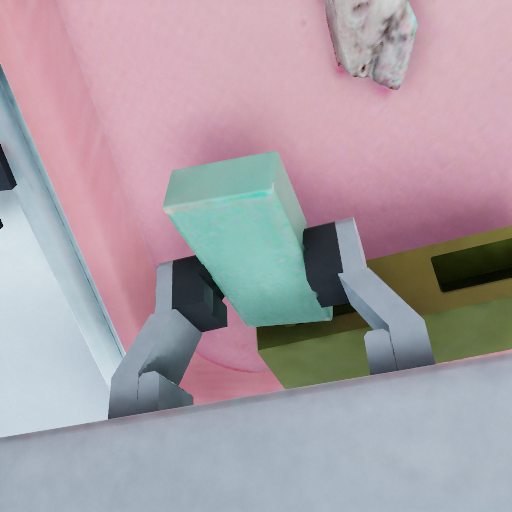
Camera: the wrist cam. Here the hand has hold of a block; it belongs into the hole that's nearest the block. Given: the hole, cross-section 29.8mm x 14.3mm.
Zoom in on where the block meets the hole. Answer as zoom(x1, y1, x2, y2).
zoom(150, 150, 430, 430)
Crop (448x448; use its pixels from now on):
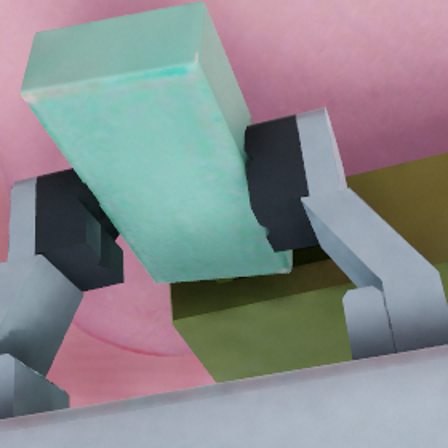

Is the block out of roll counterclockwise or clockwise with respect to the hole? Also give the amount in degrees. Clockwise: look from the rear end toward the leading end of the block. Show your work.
Across its leading end, its midline runs from [158, 257] to [292, 244]
Matched to the hole, that would run from [157, 266] to [292, 235]
So it's rolled about 9° clockwise
Answer: Clockwise, 9 degrees

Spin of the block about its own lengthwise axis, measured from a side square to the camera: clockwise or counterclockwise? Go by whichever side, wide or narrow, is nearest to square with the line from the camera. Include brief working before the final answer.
Across its leading end, its midline runs from [158, 257] to [292, 244]
Square to the camera, that would run from [162, 284] to [285, 217]
So it's rolled about 28° clockwise
Answer: Clockwise

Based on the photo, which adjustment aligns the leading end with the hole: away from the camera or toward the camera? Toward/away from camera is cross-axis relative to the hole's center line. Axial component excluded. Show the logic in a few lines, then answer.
Leading end at [223, 251], hole at [280, 239]
Gap along the axis ≈ 7.5 mm
Pushed straight in, it lands at [233, 268]
Its miss has a component of 4.9 px toward the camera
Scale that way ≈ 4.0 px/mm
Offset = 4.9 / 4.0 = 1.2 mm
Answer: Away

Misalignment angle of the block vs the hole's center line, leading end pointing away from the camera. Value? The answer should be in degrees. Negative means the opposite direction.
-1

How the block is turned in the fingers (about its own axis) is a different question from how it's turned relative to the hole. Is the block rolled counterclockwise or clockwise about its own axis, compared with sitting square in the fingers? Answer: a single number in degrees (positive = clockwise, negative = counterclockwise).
7

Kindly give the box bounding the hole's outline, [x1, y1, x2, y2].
[210, 196, 356, 284]

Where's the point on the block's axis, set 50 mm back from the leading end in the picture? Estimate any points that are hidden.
[138, 96]

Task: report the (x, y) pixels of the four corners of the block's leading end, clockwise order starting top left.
[161, 230], [293, 216], [292, 274], [155, 285]

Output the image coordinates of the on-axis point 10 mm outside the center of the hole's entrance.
[269, 215]

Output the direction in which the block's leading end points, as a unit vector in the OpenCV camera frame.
[0.32, 0.57, 0.76]

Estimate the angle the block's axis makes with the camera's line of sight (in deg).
34 degrees

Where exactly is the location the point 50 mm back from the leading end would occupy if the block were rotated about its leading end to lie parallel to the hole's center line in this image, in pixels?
[139, 99]

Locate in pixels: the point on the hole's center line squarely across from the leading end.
[272, 221]
